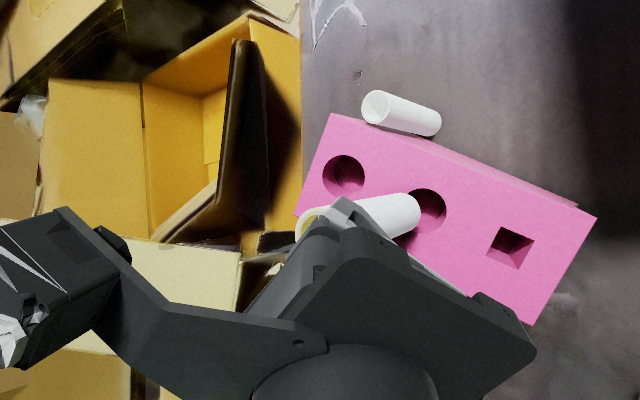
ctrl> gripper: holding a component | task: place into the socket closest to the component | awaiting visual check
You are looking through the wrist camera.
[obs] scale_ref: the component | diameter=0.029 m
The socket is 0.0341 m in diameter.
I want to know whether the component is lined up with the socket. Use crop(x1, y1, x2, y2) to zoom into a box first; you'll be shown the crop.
crop(330, 130, 470, 270)
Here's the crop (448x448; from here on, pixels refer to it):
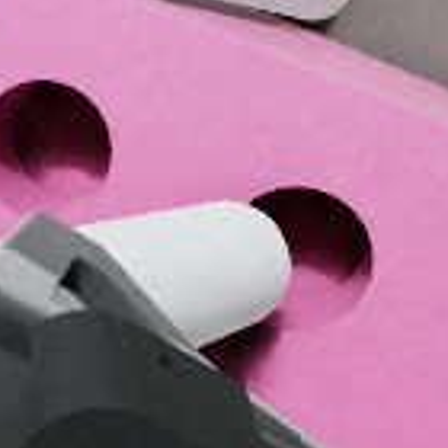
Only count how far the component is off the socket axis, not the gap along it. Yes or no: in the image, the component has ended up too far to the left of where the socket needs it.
Yes
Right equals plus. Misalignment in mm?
-14.8 mm
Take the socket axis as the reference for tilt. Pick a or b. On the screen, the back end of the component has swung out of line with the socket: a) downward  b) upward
b
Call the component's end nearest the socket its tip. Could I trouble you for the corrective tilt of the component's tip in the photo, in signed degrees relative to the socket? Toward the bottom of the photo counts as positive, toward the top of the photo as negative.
-3°
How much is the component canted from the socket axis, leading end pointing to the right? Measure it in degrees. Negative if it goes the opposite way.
16
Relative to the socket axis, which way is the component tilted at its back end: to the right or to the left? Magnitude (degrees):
16° left
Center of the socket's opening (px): (296, 259)
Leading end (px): (227, 264)
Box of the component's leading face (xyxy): [168, 201, 290, 327]
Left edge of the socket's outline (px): (221, 255)
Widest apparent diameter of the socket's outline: 152 px
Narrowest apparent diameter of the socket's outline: 143 px
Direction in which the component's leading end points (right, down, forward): [0.54, -0.08, 0.84]
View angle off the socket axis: 11°
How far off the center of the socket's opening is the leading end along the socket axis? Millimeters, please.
Can't tell exactly when looking along the axis: probably 0 to 22 mm. A side view would help.
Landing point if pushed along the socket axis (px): (231, 255)
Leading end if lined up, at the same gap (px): (294, 268)
